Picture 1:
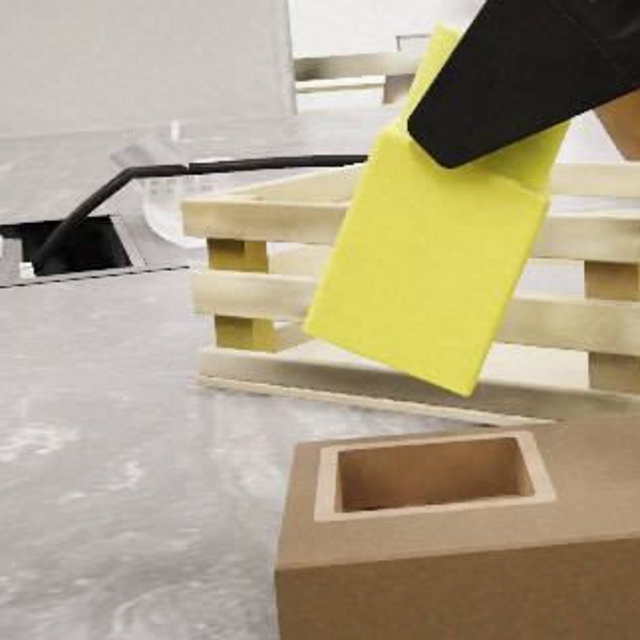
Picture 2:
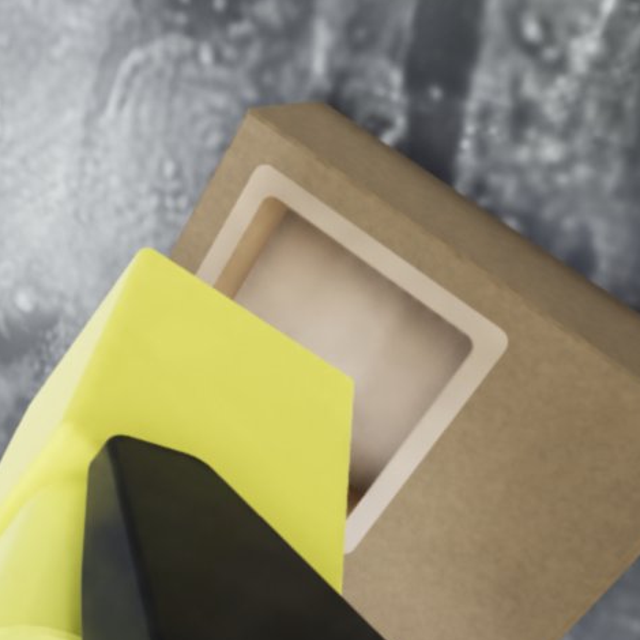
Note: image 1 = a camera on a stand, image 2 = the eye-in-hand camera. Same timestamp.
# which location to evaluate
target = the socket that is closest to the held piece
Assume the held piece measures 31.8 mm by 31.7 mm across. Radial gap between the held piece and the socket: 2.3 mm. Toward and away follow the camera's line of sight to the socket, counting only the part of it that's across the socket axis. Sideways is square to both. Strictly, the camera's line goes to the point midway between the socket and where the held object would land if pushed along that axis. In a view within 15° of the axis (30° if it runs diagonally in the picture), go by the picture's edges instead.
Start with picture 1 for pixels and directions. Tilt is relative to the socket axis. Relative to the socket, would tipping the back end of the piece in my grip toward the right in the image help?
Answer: No

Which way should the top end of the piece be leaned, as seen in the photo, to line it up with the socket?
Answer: Left

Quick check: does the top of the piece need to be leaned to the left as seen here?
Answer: Yes.

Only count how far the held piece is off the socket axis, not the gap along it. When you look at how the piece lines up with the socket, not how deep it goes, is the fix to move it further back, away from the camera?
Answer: Yes

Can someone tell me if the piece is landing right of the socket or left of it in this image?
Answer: It's landing left of it.

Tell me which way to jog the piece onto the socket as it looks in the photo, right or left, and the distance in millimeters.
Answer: Right, 5.1 millimeters

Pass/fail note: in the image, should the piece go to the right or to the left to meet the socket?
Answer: To the right

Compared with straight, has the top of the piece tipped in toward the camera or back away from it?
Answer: It has tipped 4 degrees in toward the camera.

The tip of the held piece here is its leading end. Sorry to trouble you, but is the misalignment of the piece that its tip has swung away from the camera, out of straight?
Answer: Yes
